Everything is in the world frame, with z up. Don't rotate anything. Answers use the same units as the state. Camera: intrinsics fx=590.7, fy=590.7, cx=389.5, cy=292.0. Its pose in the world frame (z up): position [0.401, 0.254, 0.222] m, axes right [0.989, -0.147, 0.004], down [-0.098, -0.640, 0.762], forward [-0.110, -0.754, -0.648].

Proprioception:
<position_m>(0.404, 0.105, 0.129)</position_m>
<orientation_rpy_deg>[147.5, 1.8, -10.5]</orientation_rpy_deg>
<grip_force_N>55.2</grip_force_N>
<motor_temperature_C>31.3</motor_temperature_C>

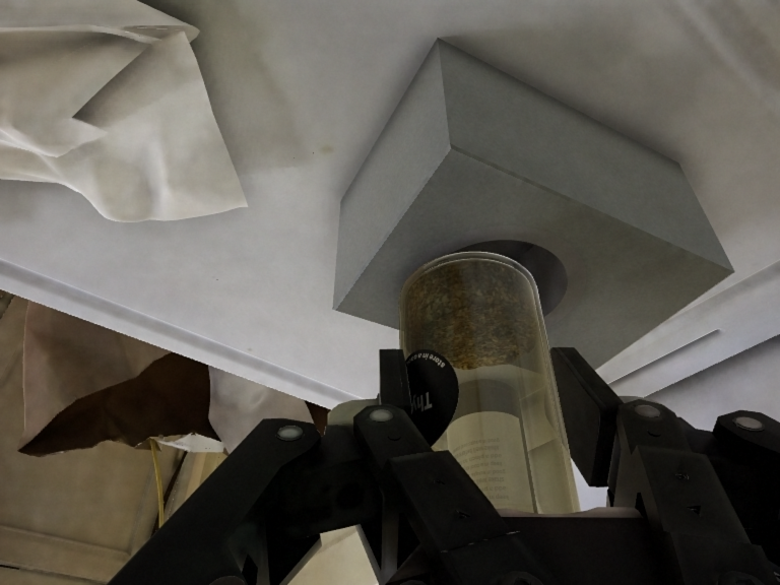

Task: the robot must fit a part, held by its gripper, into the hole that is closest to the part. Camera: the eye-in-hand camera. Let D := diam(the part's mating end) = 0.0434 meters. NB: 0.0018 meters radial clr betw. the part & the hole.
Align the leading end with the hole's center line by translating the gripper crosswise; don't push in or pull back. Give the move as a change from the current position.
(0.009, -0.005, 0.000)
